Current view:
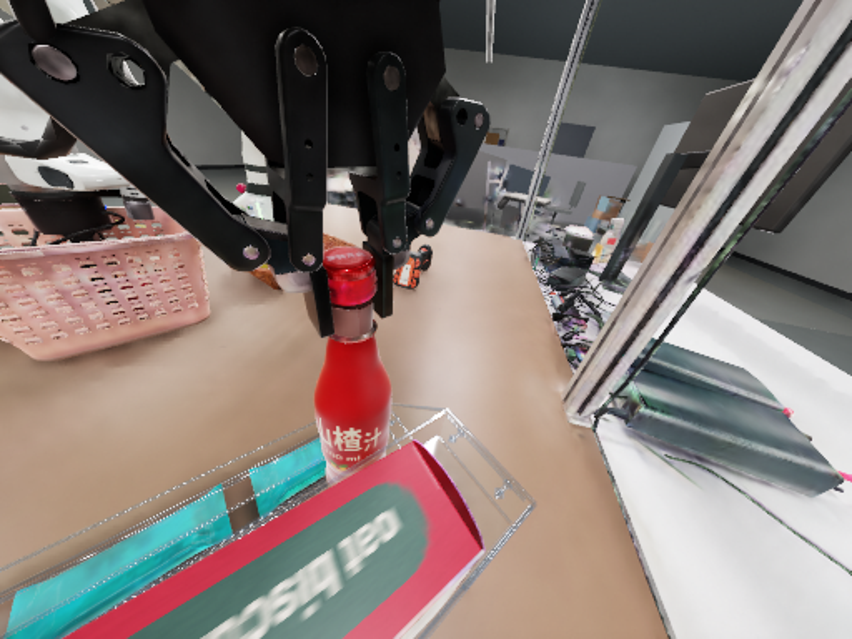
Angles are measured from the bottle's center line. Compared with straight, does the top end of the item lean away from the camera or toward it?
toward

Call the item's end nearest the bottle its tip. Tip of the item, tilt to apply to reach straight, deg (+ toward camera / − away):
6°

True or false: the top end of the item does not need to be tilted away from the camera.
False

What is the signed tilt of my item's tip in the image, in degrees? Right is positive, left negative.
3°
